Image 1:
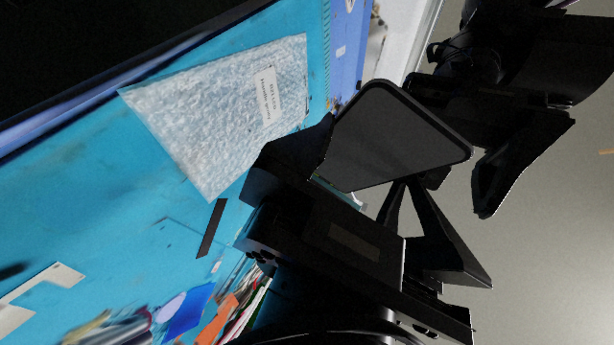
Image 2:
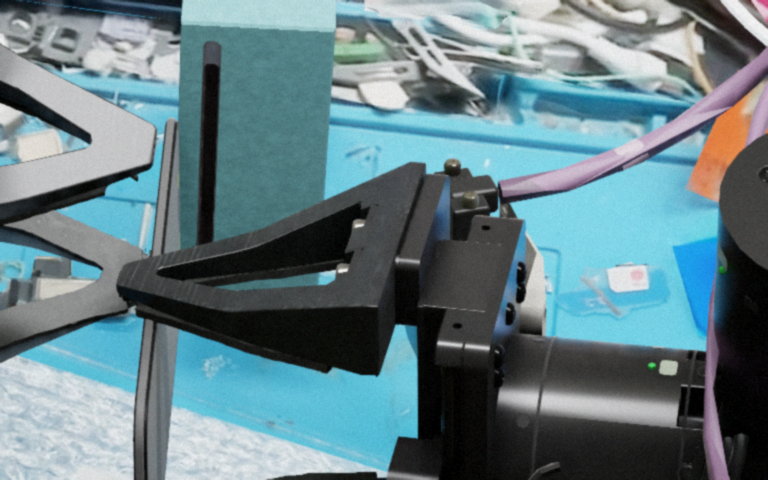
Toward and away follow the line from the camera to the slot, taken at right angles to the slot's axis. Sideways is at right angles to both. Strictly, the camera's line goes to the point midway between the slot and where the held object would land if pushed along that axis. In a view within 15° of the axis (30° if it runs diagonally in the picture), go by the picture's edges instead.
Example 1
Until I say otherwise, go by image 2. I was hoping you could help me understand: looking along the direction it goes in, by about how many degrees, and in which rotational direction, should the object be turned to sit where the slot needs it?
2° clockwise
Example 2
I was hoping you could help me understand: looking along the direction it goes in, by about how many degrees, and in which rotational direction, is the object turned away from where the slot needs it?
2° counterclockwise
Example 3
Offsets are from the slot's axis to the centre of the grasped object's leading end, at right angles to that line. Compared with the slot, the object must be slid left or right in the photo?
Right
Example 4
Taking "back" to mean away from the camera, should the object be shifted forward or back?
forward
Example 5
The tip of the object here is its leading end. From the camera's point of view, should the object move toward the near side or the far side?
Toward the near side.
